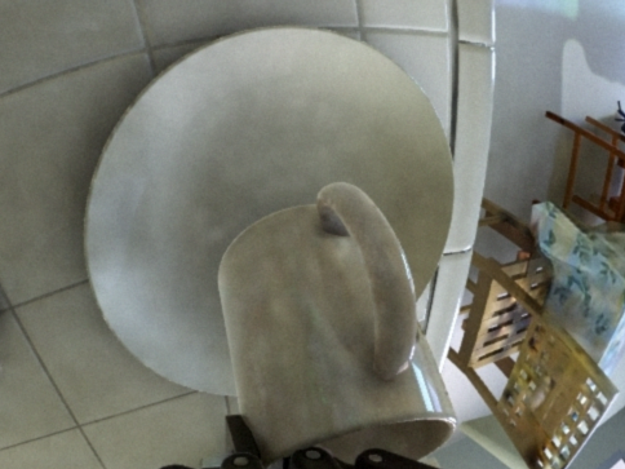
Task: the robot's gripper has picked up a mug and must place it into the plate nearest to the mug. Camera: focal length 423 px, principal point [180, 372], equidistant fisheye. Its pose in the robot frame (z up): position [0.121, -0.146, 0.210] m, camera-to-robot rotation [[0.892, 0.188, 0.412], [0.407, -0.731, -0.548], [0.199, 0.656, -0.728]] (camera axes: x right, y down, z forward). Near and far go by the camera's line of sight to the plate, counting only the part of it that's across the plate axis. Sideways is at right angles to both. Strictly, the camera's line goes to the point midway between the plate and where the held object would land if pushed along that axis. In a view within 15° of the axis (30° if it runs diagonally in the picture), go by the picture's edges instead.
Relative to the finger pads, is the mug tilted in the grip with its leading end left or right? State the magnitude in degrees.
left, 2°

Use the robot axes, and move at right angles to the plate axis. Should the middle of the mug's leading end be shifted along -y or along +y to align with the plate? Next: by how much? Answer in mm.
+y, 8.2 mm

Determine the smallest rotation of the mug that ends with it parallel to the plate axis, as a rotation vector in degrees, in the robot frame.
[-19, -2, 0]

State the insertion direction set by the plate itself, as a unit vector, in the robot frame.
[0.00, 0.00, -1.00]
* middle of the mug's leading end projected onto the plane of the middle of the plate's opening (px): [287, 254]

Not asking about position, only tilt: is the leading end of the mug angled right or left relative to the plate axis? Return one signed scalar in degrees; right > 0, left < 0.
17

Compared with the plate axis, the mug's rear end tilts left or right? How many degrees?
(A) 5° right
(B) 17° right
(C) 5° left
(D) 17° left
D
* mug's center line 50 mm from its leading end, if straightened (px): [349, 326]

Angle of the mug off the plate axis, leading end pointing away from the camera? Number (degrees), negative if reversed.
-8
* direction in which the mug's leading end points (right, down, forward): [-0.08, -0.86, 0.50]
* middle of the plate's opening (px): [299, 243]
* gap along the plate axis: 14.4 mm
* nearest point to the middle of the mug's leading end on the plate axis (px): [311, 255]
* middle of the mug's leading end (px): [299, 267]
